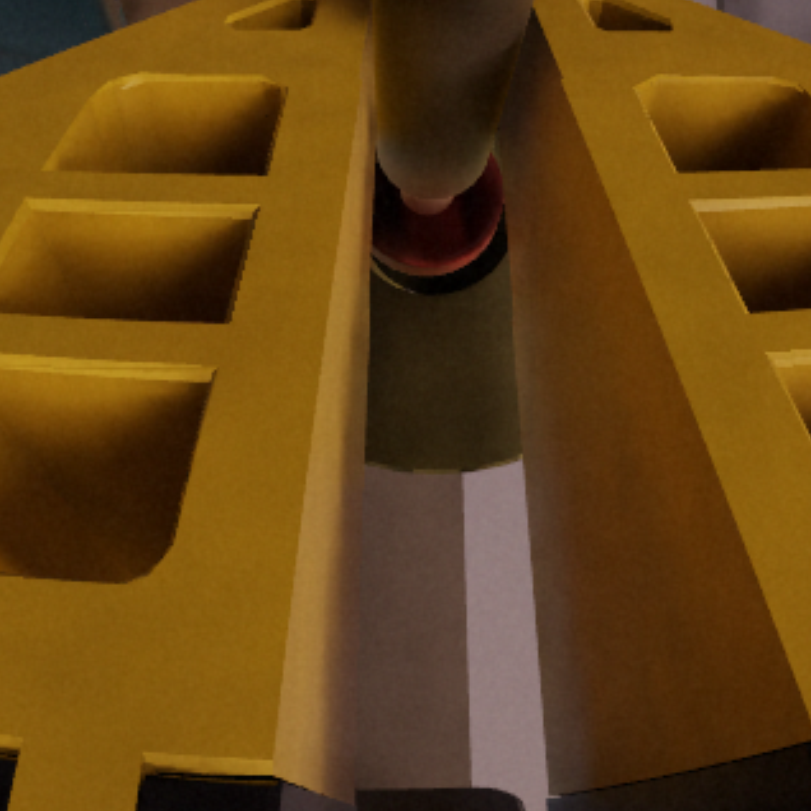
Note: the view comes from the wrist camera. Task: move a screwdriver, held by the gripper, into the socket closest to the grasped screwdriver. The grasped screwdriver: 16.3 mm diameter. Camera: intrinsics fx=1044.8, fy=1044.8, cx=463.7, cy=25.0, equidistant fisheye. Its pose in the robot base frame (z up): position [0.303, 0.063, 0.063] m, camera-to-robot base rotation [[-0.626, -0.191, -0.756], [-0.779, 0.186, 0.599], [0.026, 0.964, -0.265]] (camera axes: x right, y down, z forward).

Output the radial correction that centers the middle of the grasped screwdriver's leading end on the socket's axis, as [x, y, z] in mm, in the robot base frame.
[-0.2, -0.3, -0.3]

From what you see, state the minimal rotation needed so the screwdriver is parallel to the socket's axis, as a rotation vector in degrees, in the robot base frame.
[-6, -8, 6]

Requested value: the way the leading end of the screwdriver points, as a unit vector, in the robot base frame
[-0.72, 0.67, 0.17]

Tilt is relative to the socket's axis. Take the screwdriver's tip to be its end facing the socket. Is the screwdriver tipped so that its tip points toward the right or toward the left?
Its tip points toward the left.

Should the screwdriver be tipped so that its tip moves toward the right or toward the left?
Its tip should move toward the right.

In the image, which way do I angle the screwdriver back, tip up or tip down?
Tip up

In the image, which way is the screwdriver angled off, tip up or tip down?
Tip down
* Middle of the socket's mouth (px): [432, 209]
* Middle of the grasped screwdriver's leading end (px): [425, 205]
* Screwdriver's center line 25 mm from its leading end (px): [434, 130]
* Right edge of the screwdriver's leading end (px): [499, 207]
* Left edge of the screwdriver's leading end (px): [351, 203]
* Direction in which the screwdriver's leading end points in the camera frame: [-0.07, 0.43, 0.90]
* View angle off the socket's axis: 6.2 deg

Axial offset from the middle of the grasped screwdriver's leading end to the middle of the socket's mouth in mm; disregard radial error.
Can't tell exactly when looking along the axis: probably 5 to 18 mm. A look from the side would help.
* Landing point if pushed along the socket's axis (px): [429, 212]
